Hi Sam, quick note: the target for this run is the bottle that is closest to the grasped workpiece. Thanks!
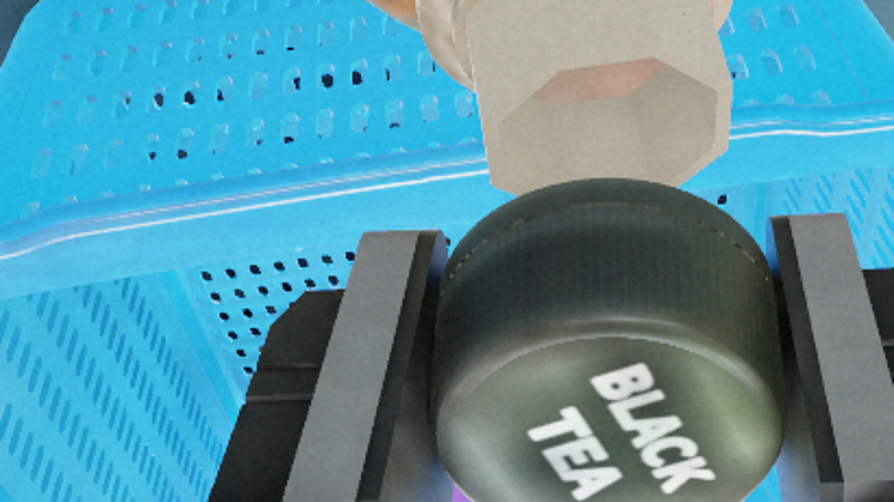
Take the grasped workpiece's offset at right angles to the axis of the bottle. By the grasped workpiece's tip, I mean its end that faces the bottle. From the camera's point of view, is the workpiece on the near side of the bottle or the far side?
The far side.

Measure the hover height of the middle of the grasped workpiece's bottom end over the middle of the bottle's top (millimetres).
15 mm

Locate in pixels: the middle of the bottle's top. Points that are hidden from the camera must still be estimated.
x=610, y=136

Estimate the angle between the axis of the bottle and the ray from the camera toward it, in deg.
52°

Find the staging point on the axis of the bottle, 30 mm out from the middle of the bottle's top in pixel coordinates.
x=674, y=419

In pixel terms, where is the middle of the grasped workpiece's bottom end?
x=607, y=304

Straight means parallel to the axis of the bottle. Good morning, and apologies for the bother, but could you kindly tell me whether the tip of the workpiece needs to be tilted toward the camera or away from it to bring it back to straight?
Toward

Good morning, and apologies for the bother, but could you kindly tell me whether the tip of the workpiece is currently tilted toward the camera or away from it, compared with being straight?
Away

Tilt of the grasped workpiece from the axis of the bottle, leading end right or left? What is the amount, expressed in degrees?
Right, 7°

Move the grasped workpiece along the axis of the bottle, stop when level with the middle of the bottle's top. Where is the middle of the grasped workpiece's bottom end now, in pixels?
x=579, y=173

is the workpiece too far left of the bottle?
yes

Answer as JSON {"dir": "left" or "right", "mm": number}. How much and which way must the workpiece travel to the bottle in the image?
{"dir": "right", "mm": 4}

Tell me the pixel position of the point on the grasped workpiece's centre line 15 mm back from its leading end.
x=609, y=432
